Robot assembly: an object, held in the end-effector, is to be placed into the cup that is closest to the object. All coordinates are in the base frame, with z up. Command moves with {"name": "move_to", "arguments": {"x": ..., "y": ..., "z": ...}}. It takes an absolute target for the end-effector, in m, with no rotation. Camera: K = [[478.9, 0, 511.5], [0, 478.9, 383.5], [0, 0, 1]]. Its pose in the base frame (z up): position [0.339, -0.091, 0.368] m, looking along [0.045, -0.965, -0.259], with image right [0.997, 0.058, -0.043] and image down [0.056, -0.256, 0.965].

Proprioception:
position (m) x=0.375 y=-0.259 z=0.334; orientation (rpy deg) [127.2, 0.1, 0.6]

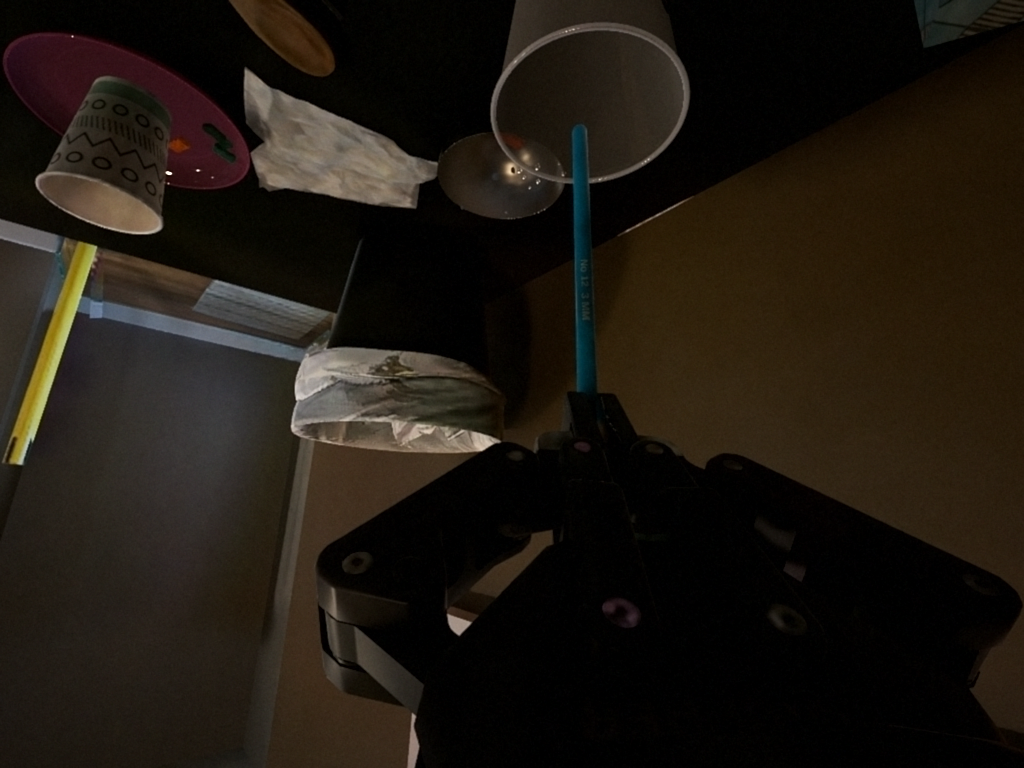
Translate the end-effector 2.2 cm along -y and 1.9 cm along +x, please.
{"name": "move_to", "arguments": {"x": 0.394, "y": -0.281, "z": 0.334}}

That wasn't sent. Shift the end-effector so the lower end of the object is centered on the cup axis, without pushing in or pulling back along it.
{"name": "move_to", "arguments": {"x": 0.379, "y": -0.258, "z": 0.334}}
